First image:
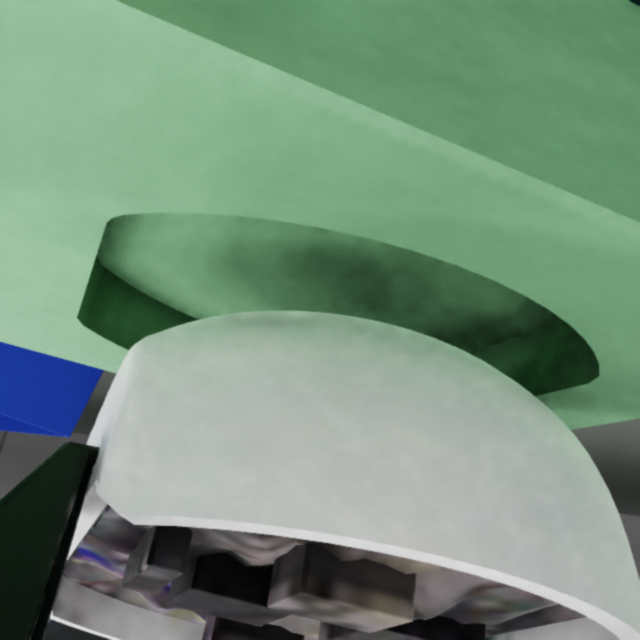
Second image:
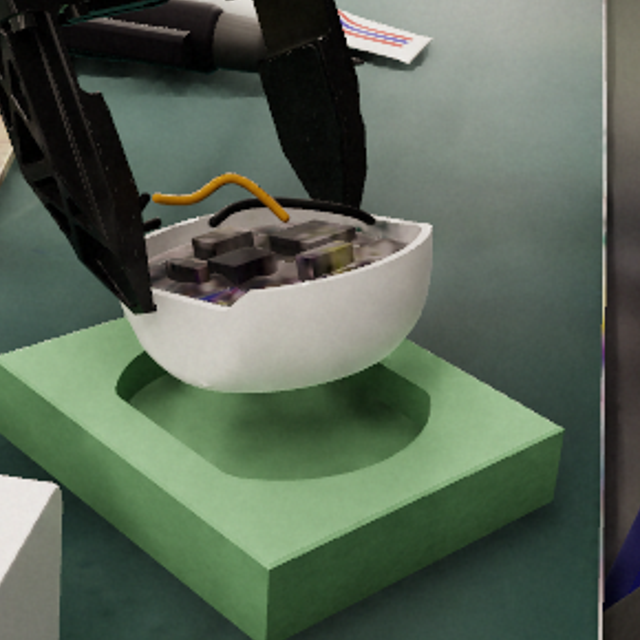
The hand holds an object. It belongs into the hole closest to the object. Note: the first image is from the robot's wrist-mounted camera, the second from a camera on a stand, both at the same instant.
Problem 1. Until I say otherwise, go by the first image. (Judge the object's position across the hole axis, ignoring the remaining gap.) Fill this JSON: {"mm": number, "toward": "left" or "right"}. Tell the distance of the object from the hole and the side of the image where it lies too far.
{"mm": 4.6, "toward": "right"}
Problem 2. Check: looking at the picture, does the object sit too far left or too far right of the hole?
Too far right
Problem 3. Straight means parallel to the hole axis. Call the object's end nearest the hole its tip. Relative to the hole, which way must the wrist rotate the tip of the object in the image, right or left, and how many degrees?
Right, 2.2 degrees
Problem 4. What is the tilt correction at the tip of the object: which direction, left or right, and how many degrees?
Right, 2.2°
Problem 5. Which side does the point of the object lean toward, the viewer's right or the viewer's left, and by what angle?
The viewer's left, 2.2°
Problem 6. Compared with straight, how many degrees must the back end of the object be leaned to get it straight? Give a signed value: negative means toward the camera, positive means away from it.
+14.0°
